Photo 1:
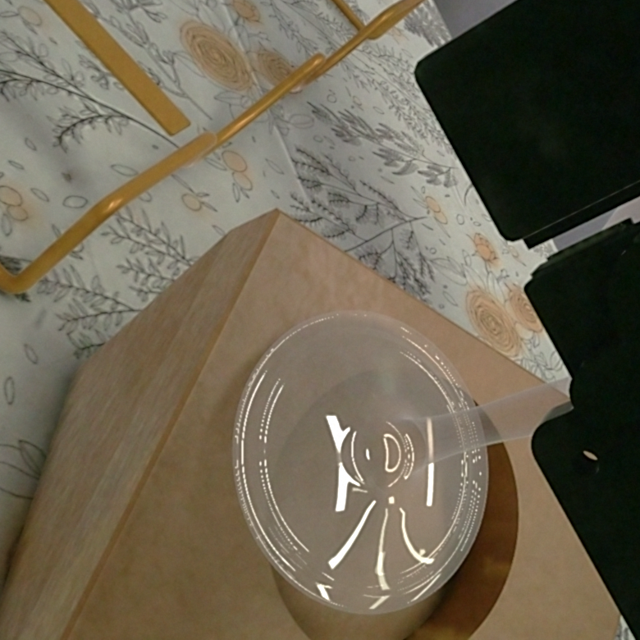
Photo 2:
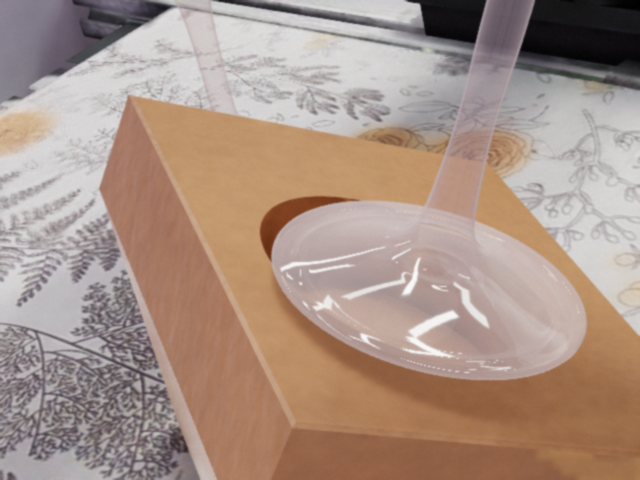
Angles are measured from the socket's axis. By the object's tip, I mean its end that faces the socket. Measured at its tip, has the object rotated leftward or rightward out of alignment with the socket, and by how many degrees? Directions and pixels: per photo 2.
Rightward, 6.5°
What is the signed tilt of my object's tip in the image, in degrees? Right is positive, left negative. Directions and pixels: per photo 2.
6.5°
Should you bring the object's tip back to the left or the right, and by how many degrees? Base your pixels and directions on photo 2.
The left, 6.5°
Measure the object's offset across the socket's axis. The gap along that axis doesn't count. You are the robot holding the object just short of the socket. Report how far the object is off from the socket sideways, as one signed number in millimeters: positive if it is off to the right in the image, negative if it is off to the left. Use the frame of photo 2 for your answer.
+5.2 mm
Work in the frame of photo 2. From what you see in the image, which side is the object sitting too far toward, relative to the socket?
The right
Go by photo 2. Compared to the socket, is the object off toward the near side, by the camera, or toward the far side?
Toward the near side, 19.4 mm.
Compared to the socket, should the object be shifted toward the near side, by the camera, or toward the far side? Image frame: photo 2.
Toward the far side, 19.4 mm.
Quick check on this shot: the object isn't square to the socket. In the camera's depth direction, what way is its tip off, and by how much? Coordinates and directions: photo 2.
Away from the camera, 4.6°
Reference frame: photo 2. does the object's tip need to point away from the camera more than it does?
no
